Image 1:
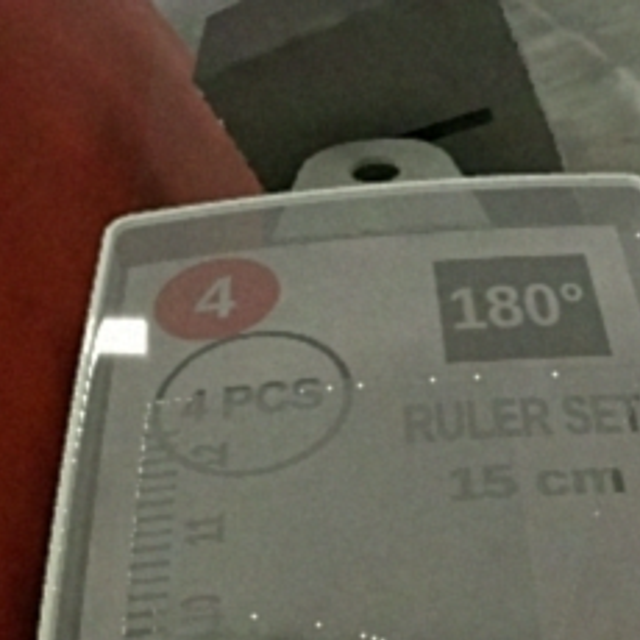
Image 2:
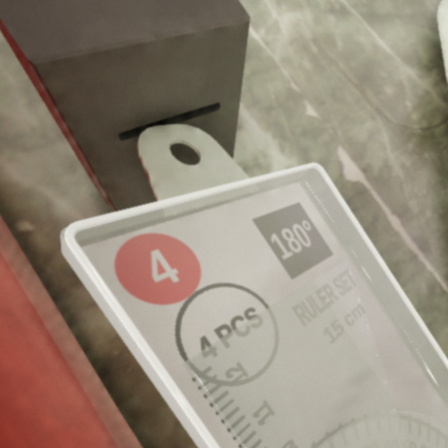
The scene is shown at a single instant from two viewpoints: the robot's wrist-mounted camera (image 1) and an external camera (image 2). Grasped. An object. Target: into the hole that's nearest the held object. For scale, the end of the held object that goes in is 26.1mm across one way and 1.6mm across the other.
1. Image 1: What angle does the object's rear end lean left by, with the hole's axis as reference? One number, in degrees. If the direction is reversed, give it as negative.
0
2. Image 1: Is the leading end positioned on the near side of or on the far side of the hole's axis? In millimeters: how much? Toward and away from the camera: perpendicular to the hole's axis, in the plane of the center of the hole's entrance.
2.2 mm to the near side
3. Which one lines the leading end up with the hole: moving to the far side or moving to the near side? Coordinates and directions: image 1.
Far side
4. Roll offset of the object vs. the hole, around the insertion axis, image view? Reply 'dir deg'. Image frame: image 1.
cw 18
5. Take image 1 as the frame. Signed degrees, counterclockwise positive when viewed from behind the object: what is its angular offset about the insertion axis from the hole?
-18
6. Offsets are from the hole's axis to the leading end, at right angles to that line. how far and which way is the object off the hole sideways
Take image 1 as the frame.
4.2 mm left
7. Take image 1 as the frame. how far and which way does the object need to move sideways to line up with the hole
4.2 mm right
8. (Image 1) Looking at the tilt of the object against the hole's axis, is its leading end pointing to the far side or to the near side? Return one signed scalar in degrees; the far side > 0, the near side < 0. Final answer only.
-2
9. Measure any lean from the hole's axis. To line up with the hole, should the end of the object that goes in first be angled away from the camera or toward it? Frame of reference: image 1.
away
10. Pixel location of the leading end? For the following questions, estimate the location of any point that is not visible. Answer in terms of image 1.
(374, 143)
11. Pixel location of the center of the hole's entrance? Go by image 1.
(403, 142)
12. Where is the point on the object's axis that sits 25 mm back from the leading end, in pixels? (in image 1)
(381, 244)
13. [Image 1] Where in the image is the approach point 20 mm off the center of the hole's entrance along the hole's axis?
(411, 214)
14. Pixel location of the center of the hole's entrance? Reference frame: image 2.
(172, 120)
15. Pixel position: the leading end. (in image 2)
(167, 126)
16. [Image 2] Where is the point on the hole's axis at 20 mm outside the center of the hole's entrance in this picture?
(216, 184)
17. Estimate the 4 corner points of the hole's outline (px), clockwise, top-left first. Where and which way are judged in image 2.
(117, 133), (220, 101), (219, 109), (120, 141)
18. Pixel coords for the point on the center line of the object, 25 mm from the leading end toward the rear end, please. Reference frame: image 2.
(224, 212)
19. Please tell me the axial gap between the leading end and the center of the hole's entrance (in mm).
3.5
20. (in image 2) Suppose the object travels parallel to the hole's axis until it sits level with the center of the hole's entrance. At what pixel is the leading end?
(159, 114)
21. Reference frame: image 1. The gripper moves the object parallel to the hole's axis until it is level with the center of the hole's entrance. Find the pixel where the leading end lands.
(373, 132)
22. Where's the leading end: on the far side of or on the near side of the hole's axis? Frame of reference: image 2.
Near side
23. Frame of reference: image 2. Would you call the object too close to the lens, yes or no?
Yes
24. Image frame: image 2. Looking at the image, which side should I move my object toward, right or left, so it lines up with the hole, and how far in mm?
Right, 2.0 mm
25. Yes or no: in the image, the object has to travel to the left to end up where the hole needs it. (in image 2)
No
